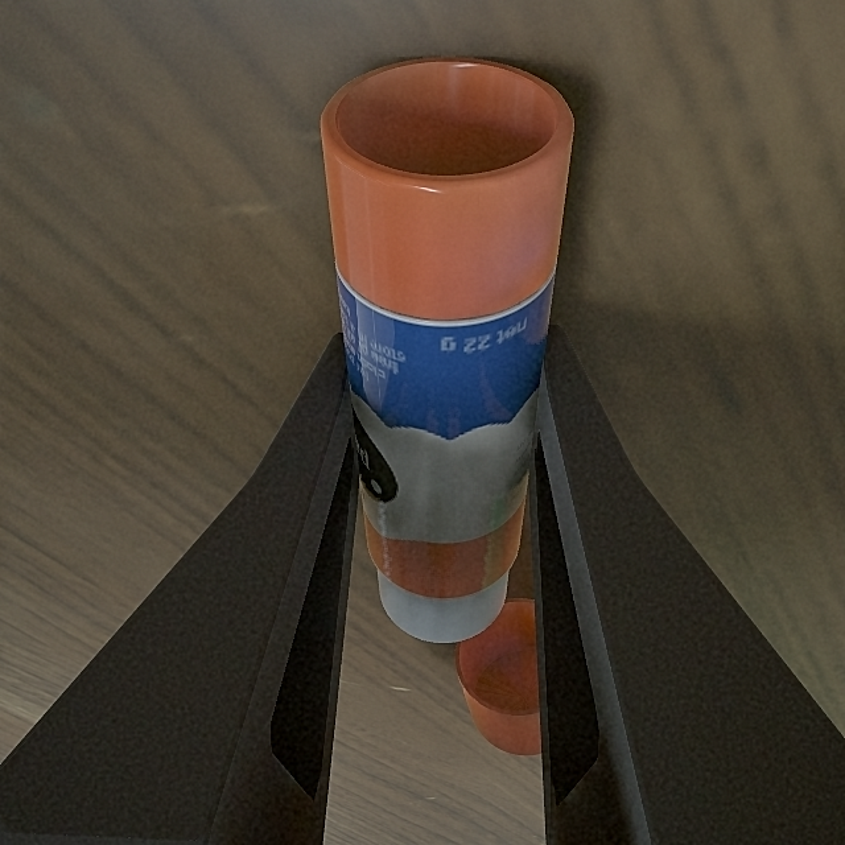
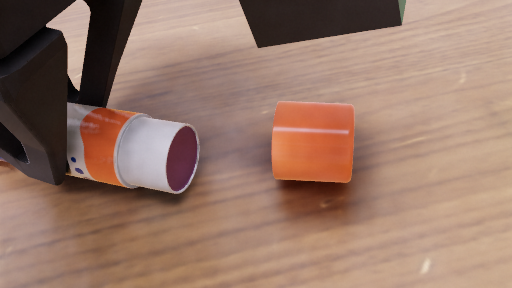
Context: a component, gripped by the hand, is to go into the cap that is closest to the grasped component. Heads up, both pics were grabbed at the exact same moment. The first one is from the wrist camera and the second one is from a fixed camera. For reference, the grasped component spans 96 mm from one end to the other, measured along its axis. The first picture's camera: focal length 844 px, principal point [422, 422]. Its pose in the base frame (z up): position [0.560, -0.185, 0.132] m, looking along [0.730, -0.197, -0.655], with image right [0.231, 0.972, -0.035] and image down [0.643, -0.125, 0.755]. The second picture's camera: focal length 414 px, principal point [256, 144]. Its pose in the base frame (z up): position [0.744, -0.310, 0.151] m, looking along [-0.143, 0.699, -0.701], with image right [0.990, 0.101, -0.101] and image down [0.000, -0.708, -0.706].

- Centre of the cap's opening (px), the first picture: [517, 653]
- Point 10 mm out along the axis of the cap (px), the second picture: [249, 138]
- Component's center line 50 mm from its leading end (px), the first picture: [444, 408]
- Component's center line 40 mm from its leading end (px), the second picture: [88, 141]
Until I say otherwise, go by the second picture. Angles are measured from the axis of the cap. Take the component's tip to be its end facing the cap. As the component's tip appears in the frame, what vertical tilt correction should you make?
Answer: Tip tilted up
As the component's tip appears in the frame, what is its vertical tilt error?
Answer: Tip tilted down
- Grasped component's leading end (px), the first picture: [442, 584]
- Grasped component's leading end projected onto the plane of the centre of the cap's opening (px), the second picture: [273, 164]
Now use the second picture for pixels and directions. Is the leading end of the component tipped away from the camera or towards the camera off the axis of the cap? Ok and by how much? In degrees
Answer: Towards, 6°
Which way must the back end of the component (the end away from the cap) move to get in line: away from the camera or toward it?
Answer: Toward it
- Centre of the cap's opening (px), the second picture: [277, 140]
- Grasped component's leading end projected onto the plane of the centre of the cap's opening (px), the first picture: [463, 657]
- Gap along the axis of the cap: 31.0 mm
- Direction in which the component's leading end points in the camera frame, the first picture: [0.01, 0.66, 0.75]
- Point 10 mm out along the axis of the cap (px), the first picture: [513, 632]
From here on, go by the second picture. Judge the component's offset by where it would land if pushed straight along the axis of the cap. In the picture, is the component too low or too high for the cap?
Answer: It's too low in the picture.
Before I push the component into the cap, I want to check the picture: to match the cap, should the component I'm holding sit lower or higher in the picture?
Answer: higher
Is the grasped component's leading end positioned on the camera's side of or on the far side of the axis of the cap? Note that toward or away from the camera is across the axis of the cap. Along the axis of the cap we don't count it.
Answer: Camera's side
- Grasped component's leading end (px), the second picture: [183, 159]
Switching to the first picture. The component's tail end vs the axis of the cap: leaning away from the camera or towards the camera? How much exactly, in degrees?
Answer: Towards, 1°
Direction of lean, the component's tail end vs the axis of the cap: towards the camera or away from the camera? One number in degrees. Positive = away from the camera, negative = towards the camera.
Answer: -1
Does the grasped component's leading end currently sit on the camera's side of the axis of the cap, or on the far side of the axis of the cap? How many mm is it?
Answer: Far side, 1.9 mm
